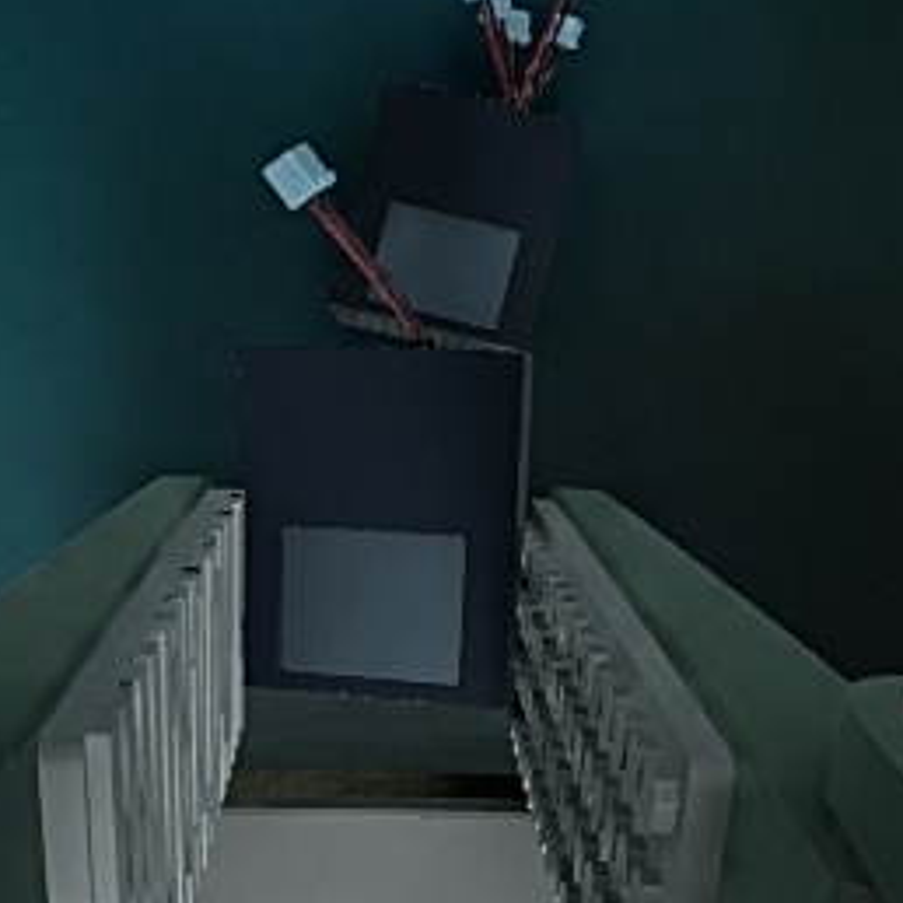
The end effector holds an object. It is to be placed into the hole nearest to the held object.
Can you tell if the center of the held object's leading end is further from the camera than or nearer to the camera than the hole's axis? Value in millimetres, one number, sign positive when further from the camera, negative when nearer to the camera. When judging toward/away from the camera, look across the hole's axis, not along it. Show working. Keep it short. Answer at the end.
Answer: Leading end at (373, 692), hole at (377, 784)
Gap along the axis ≈ 10.3 mm
Pushed straight in, it lands at (372, 804)
Its miss has a component of 20.0 px nearer to the camera
Scale that way ≈ 2.58 px/mm
Offset = 20.0 / 2.58 = 7.8 mm
Final answer: -7.8
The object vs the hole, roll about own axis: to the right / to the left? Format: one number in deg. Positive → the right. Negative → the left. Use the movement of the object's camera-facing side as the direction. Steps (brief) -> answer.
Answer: Across its leading end, its midline runs from (243, 682) to (510, 705)
Matched to the hole, that would run from (234, 689) to (512, 698)
So it's rolled about 16° to the left
Final answer: -16
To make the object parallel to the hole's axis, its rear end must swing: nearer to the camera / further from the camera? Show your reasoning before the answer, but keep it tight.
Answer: If it were straight, the object would be seen about 80° from end-on
It's seen about 79° from end-on
Its rear end leans 80 - 79 = 1° nearer to the camera, so its leading end points further from the camera
Final answer: Further
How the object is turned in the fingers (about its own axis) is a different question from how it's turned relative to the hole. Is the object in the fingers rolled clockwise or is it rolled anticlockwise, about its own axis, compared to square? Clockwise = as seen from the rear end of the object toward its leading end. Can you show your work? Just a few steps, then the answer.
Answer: Across its leading end, its midline runs from (243, 682) to (510, 705)
Square in the fingers, that would run from (234, 689) to (512, 698)
So it's rolled about 16° clockwise
Final answer: Clockwise
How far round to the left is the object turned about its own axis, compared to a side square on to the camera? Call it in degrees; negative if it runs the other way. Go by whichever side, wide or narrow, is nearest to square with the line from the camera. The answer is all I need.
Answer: 16
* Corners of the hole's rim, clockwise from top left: (225, 770), (529, 775), (540, 800), (213, 795)
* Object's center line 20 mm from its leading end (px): (381, 467)
